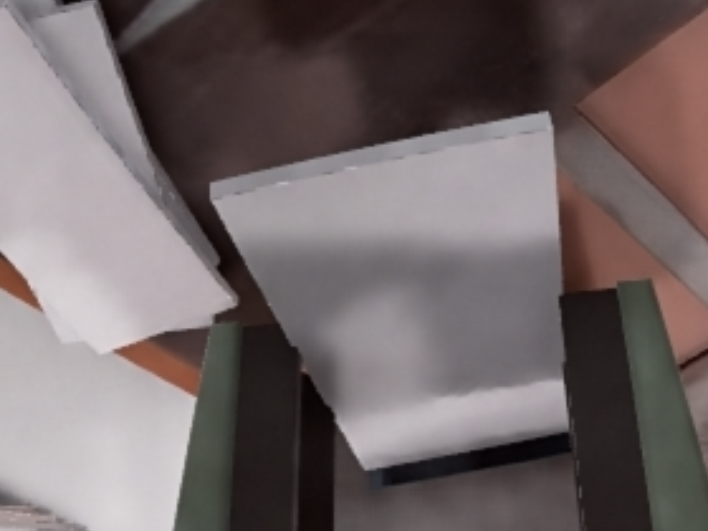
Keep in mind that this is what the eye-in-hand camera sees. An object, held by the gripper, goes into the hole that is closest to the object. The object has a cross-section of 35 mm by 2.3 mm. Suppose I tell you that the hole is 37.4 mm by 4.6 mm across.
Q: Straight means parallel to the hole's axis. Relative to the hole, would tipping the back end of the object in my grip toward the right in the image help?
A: No

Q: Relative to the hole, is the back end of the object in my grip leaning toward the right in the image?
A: Yes

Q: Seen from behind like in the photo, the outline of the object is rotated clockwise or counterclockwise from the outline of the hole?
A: counterclockwise

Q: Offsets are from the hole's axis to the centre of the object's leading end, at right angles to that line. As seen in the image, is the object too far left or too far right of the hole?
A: Too far left

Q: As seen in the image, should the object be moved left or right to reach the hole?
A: Right

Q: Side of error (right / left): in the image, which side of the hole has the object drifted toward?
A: Left

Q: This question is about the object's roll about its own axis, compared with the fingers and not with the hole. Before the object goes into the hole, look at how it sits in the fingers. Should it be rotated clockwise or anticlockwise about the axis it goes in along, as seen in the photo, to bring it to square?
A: It should be rotated clockwise.

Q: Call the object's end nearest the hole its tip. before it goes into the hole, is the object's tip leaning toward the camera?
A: no

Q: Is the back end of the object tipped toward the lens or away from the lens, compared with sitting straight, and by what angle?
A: Toward the lens, 13.2°
